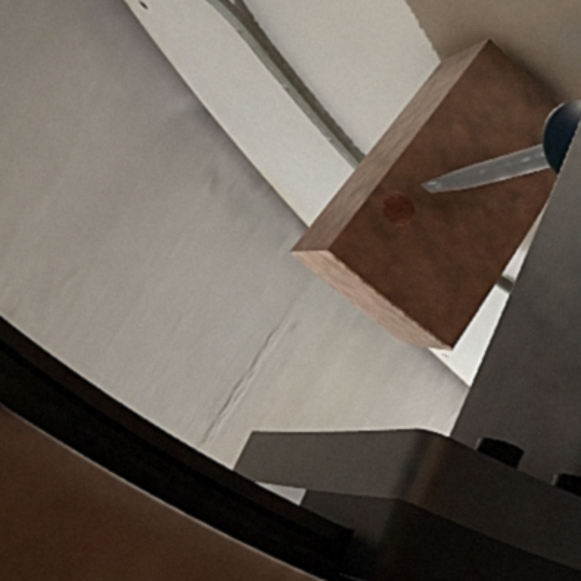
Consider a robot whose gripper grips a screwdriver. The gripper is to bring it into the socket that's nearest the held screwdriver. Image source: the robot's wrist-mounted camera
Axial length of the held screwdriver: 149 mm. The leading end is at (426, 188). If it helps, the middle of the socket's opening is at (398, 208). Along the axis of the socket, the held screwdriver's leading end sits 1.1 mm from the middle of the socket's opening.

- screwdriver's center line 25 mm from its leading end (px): (475, 175)
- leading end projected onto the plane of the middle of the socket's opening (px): (425, 188)

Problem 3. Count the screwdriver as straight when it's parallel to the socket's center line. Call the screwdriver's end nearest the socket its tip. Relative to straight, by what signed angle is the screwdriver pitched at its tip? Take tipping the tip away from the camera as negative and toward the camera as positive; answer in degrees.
+2°
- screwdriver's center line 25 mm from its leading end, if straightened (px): (472, 178)

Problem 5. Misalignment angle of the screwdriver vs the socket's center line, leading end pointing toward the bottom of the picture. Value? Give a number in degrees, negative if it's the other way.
+2

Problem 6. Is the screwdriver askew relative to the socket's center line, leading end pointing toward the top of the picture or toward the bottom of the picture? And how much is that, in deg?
2° down

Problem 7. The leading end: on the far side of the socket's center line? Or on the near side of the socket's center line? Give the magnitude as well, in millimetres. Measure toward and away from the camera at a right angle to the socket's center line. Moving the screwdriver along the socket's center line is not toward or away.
8.6 mm to the far side
